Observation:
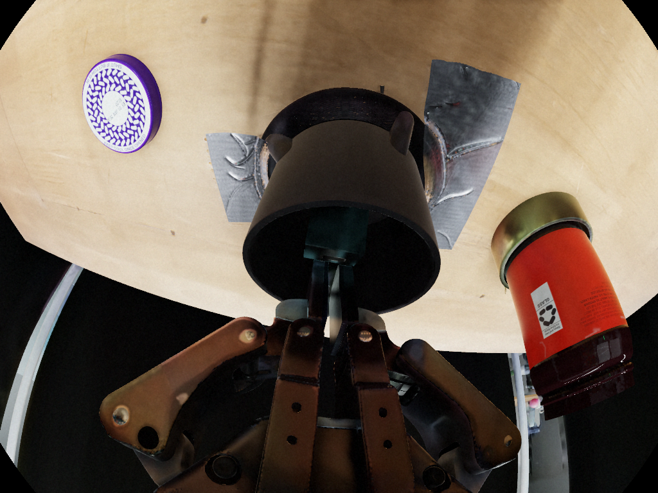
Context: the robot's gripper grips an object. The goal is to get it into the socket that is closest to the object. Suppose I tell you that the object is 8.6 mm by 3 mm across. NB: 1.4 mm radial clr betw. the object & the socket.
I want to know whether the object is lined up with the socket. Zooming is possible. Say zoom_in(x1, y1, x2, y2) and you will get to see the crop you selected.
zoom_in(290, 220, 390, 320)
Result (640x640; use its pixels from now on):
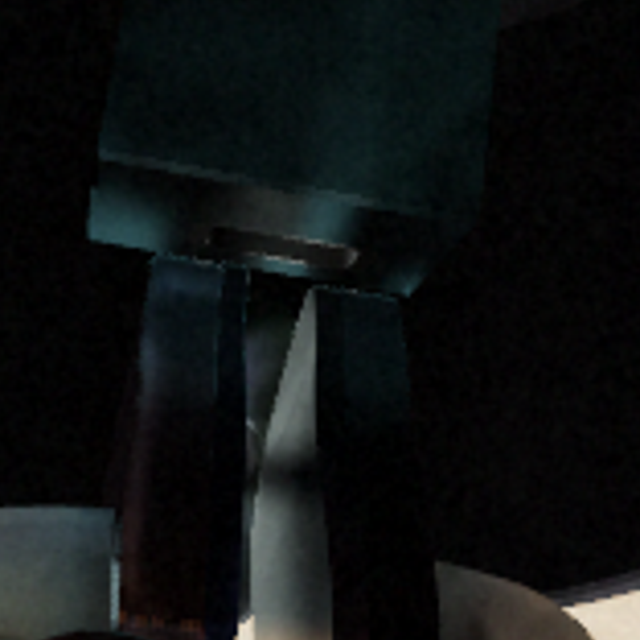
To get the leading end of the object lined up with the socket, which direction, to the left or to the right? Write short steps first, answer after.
Leading end at [249, 290], socket at [281, 248]
Gap along the axis ≈ 1.4 mm
Pushed straight in, it lands at [252, 273]
Its miss has a component of 25.8 px to the left
Scale that way ≈ 12.71 px/mm
Offset = 25.8 / 12.71 = 2.0 mm
Final answer: Right
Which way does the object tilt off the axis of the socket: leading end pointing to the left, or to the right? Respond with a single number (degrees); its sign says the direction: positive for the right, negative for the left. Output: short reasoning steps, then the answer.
Leading end at [249, 290]
10 mm back along its center line: [232, 411]
If it were straight, that would be at [231, 411]
The difference has a component of 1.3 px to the right
At about 12.59 px/mm, that's 1.3 / 12.59 = 0.1 mm
Its rear end leans asin(0.1 / 10) = 1° that way, so its leading end points to the left
Final answer: -1
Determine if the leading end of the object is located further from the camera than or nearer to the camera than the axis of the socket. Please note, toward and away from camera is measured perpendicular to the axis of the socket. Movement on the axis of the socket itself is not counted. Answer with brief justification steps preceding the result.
Leading end at [249, 290], socket at [281, 248]
Gap along the axis ≈ 1.4 mm
Pushed straight in, it lands at [252, 273]
Its miss has a component of 29.2 px further from the camera
Scale that way ≈ 3.37 px/mm
Offset = 29.2 / 3.37 = 8.7 mm
Final answer: Further
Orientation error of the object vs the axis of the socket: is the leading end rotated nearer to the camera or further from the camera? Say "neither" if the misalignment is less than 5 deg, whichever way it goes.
neither
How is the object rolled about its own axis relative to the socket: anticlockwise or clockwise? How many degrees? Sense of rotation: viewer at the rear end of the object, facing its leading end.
Clockwise, 14 deg
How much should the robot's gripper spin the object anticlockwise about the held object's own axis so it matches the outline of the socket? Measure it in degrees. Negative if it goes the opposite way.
14
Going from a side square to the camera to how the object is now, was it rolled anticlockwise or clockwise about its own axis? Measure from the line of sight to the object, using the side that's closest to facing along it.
Clockwise
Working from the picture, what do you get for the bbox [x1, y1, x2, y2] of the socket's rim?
[205, 225, 361, 269]
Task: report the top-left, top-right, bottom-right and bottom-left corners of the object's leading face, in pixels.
[202, 284], [214, 277], [296, 296], [282, 303]
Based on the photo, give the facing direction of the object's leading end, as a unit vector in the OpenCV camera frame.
[0.13, -0.94, 0.32]
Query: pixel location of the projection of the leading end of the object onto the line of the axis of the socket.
[279, 266]
